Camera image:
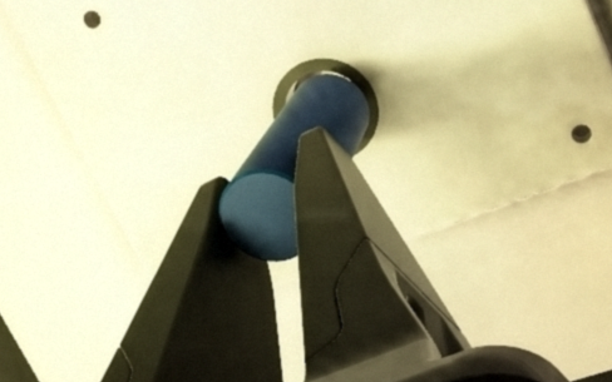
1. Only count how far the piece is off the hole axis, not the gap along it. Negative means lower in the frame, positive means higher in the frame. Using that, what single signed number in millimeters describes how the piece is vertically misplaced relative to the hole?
+1.8 mm

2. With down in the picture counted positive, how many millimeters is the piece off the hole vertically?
-1.8 mm

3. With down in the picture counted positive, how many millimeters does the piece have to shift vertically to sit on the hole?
1.8 mm

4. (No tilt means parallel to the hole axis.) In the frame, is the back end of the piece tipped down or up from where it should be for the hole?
down

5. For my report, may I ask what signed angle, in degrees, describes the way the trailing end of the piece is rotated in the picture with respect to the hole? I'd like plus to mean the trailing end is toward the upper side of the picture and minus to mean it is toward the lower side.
-4°

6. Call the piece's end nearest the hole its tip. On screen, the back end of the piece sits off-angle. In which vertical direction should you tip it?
Up

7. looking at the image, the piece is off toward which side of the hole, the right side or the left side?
the right side

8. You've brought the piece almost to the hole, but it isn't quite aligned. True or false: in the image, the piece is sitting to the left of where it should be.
False

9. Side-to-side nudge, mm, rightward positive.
-2.2 mm
